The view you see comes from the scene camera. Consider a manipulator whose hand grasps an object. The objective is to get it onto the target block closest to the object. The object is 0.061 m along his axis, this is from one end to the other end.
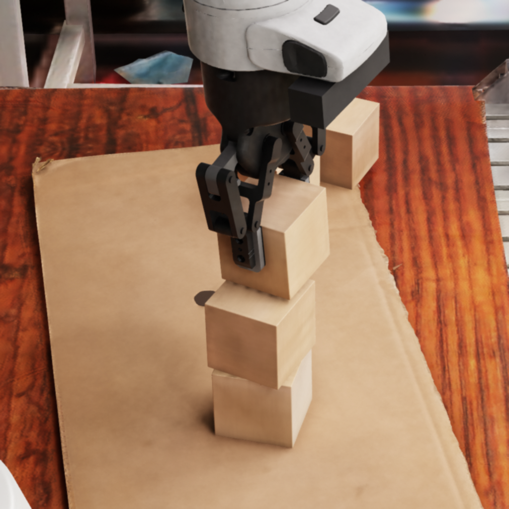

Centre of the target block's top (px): (260, 292)
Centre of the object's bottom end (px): (276, 266)
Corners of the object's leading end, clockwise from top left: (262, 234), (330, 254), (290, 300), (221, 279)
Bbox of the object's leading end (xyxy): [221, 234, 330, 300]
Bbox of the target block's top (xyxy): [203, 259, 315, 326]
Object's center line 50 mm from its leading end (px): (271, 211)
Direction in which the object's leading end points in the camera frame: [0.08, 0.79, 0.61]
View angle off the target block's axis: 53°
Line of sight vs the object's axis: 52°
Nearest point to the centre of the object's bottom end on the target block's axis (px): (260, 287)
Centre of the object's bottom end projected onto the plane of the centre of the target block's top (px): (276, 270)
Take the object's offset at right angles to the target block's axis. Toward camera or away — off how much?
25.3 mm away from the camera.
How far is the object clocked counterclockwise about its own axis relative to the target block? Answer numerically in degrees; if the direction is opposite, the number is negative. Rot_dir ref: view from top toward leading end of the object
-2
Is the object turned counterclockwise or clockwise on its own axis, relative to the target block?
Clockwise
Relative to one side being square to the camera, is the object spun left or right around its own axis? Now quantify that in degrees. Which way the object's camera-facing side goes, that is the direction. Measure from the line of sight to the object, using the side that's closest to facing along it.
Left, 33°
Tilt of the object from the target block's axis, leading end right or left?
Right
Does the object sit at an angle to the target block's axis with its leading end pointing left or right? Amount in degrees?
Right, 3°
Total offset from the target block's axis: 28.1 mm
